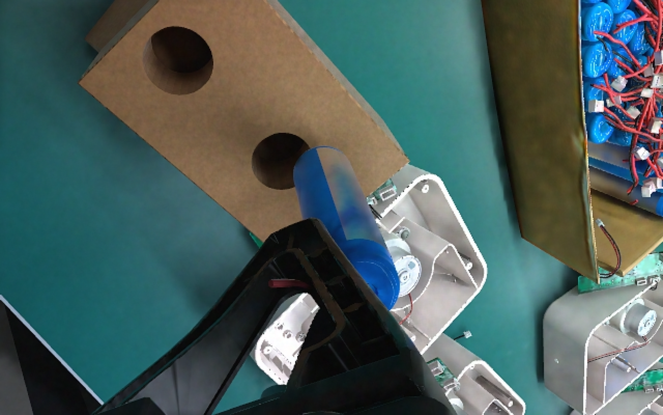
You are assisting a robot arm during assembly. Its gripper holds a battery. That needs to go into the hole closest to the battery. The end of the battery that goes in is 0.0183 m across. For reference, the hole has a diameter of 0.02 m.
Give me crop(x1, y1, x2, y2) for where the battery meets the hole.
crop(230, 70, 440, 280)
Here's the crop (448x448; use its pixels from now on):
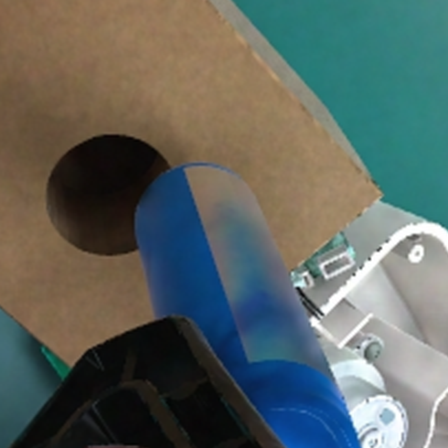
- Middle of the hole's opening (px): (111, 196)
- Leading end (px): (195, 218)
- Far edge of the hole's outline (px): (128, 253)
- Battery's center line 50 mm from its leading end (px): (254, 399)
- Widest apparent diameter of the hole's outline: 132 px
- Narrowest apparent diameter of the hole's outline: 120 px
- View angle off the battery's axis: 25.5°
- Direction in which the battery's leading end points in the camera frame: [-0.15, -0.46, 0.88]
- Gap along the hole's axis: 9.0 mm
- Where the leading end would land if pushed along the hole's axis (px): (187, 193)
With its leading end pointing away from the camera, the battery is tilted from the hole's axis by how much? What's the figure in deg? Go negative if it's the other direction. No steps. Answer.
0.5
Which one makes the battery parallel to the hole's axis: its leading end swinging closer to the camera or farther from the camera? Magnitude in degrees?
Closer, 0.5°
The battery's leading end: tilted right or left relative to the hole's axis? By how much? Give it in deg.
Right, 0.2°
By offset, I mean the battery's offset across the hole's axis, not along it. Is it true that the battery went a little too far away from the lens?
Yes
